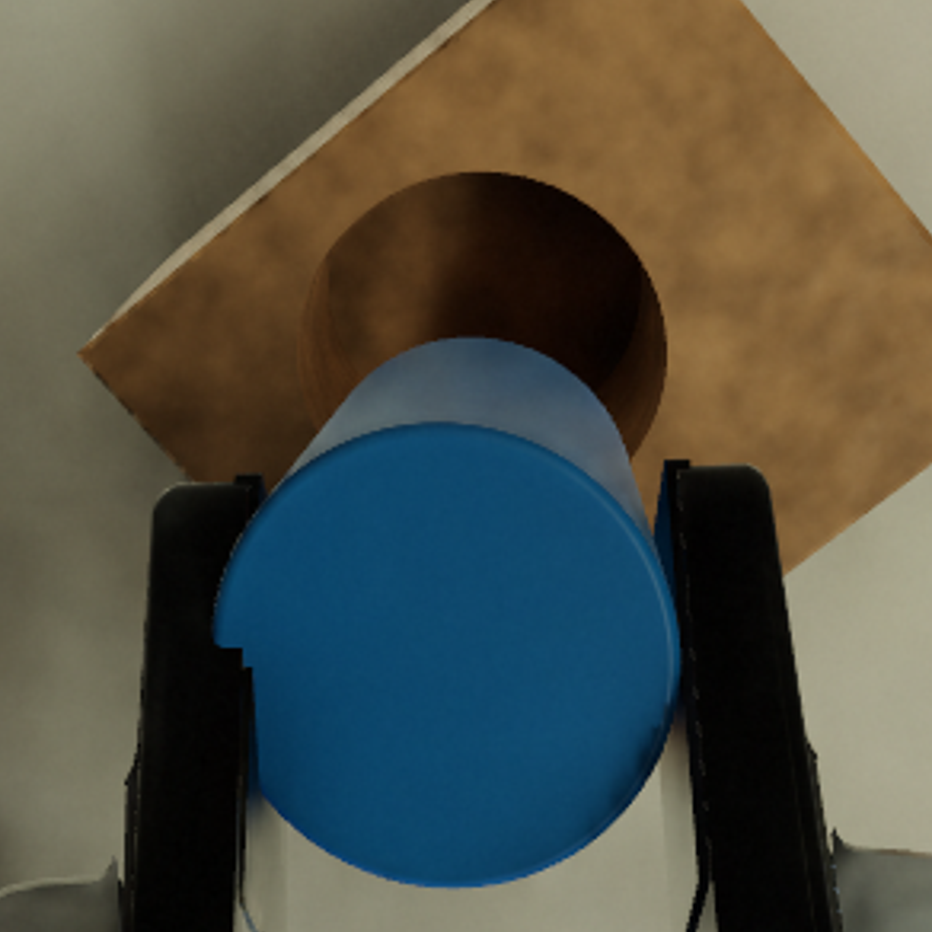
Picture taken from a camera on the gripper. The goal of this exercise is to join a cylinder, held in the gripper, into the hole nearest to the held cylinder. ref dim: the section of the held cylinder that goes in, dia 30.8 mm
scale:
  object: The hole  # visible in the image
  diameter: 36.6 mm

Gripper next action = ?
Swing the cylinder's back end 8.3° farther from the camera, pivoting on its leading end. Shift the cylinder 11.6 mm closer to the camera. Then slide it straight in.
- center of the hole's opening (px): [481, 355]
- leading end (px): [474, 495]
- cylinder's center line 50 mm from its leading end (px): [462, 613]
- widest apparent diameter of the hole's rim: 370 px
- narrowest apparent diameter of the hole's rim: 358 px
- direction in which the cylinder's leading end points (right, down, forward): [0.05, -0.05, 1.00]
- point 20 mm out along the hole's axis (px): [478, 407]
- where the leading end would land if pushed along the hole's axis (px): [475, 467]
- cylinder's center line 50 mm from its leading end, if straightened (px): [463, 714]
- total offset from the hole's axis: 11.6 mm
